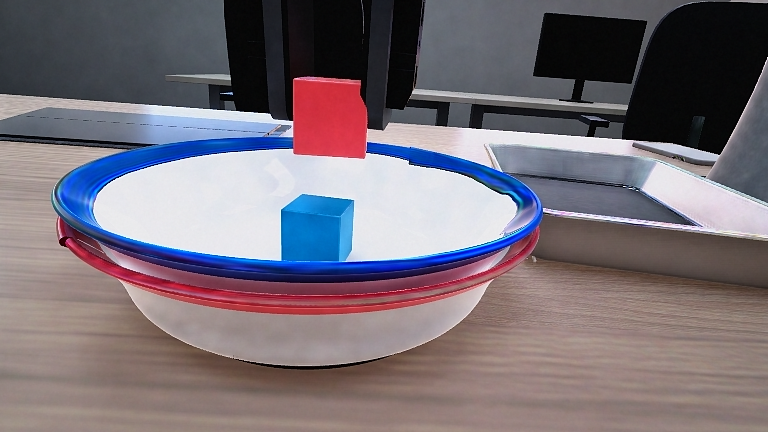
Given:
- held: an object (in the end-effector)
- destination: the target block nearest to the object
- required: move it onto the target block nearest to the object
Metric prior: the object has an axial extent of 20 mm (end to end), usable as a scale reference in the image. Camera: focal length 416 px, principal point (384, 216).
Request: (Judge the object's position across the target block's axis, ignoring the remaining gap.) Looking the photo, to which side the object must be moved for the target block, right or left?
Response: Left
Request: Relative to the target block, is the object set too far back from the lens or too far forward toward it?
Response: Too far forward toward the lens, 11.7 mm.
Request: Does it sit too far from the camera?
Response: No.
